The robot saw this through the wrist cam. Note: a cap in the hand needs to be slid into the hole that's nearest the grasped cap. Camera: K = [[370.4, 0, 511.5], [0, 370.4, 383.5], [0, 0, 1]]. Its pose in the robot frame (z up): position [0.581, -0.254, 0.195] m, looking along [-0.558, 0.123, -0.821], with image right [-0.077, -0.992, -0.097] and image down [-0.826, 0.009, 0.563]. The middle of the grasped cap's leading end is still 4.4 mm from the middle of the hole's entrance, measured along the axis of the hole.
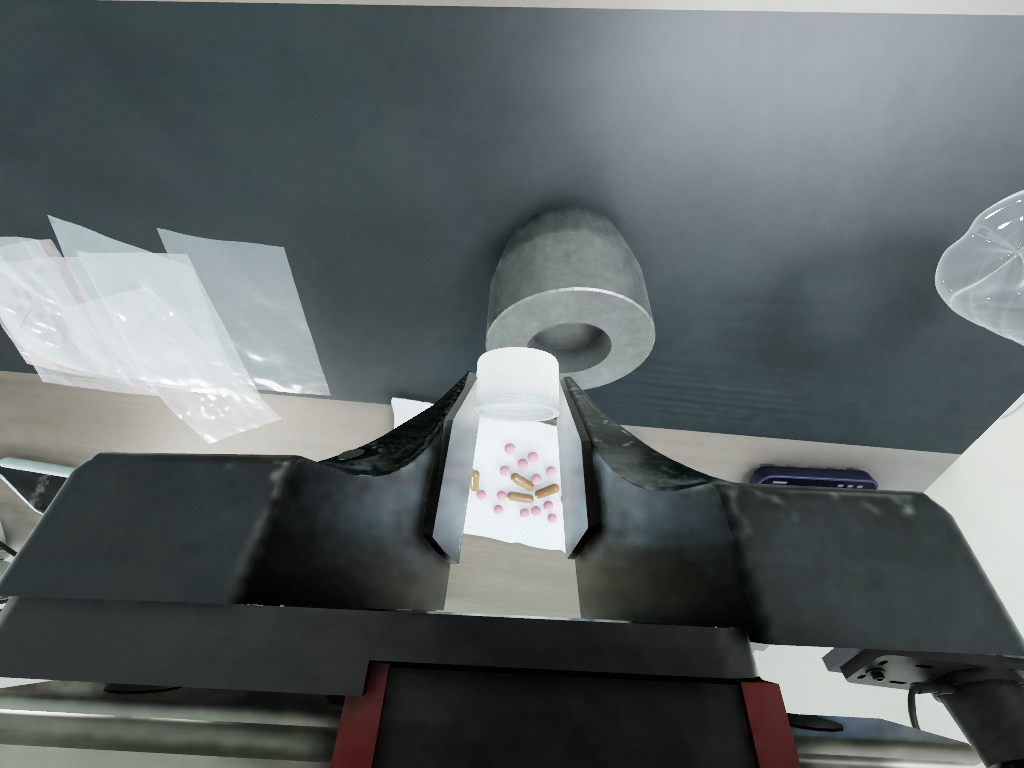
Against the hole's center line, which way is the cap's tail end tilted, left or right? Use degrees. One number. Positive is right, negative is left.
-2
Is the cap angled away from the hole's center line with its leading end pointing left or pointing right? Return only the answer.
Right
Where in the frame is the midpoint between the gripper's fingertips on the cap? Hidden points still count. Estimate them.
(517, 372)
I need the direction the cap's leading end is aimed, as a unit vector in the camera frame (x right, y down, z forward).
[0.04, -0.95, 0.30]
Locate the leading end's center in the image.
(517, 361)
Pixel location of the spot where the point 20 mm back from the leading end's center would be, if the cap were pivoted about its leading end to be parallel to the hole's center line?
(516, 406)
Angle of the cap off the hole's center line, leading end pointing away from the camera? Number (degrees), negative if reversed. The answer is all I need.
-14
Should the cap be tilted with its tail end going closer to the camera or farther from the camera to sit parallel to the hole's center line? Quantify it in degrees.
Closer, 14°
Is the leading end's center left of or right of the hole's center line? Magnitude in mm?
Left, 19.7 mm
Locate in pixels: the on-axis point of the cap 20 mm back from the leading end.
(516, 410)
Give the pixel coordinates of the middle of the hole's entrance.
(568, 350)
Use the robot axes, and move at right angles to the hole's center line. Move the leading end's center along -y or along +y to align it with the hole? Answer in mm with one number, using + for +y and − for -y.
-19.7
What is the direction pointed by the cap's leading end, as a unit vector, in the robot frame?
[0.62, -0.01, -0.79]
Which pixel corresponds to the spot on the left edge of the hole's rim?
(525, 351)
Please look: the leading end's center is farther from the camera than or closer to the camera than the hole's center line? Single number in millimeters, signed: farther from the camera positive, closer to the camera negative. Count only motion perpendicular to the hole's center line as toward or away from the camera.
0.5
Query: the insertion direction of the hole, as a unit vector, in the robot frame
[0.41, 0.03, -0.91]
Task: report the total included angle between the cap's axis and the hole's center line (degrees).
14°
